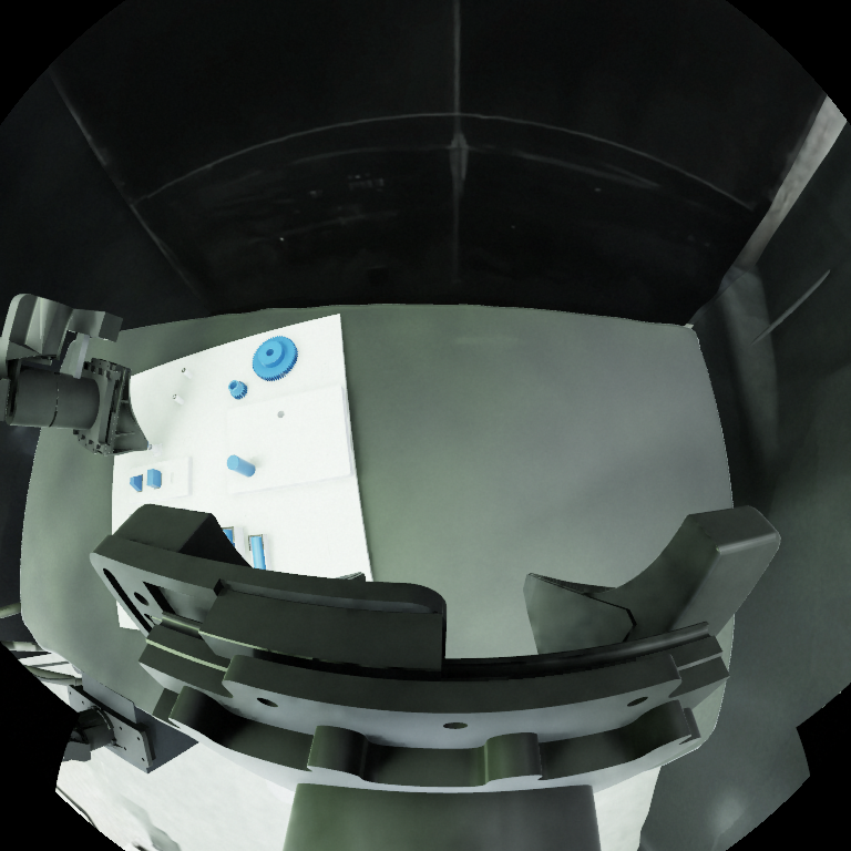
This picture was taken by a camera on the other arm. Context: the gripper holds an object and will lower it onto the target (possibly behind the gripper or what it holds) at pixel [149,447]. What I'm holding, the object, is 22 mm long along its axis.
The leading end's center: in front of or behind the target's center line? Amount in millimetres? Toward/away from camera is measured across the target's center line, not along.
Hard to tell from this view: probably between 5.0 mm in front and 6.0 mm behind. A closer look or another angle would help.

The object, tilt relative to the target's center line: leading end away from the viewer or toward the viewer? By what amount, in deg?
Can't tell exactly from this view: somewhere between 14.0° toward and 21.0° away. A closer look or another angle would help.

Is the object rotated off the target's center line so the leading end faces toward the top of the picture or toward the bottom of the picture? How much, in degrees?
Hard to tell from this view: probably between 22.0° up and 12.0° down. A closer look or another angle would help.

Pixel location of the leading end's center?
(145,445)

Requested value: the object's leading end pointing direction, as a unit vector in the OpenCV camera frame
[0.05, 0.32, 0.95]

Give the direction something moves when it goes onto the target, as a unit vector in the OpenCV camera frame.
[0.04, 0.33, 0.94]

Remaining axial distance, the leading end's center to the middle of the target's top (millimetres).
6.4 mm
